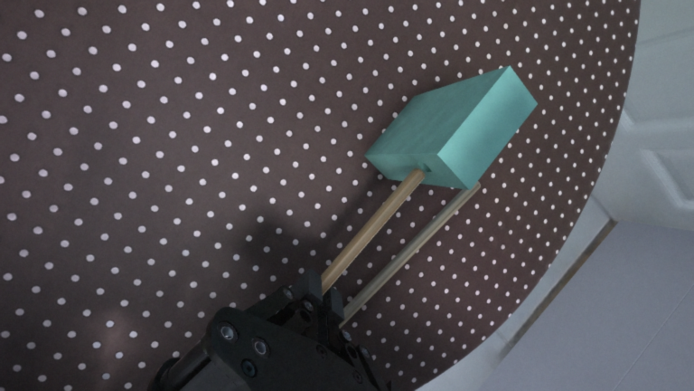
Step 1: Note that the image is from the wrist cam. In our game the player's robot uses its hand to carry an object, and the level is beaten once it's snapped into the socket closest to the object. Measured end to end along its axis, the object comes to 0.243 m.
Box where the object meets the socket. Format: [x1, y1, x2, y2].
[380, 140, 480, 240]
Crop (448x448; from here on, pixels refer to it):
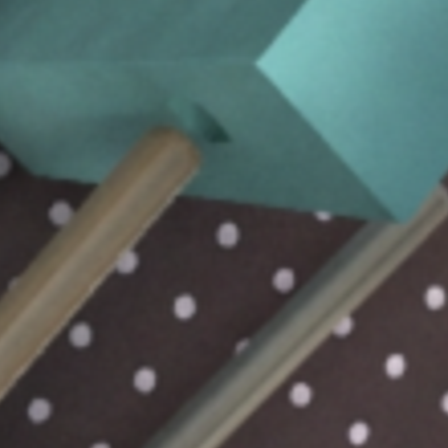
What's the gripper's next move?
Swing the object's tail end 4° towards the camera, pivoting on its leading end. Shift the object 1.9 mm towards the camera. Then push it straight in.
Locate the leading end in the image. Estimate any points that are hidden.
[182, 138]
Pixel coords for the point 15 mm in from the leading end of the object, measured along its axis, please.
[88, 247]
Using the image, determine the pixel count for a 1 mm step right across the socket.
9.9
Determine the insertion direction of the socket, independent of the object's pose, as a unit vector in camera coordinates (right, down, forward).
[0.64, -0.76, 0.14]
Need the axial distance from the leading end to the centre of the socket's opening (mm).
1.9
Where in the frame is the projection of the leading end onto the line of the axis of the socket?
[187, 133]
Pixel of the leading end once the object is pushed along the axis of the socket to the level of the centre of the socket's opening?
[193, 124]
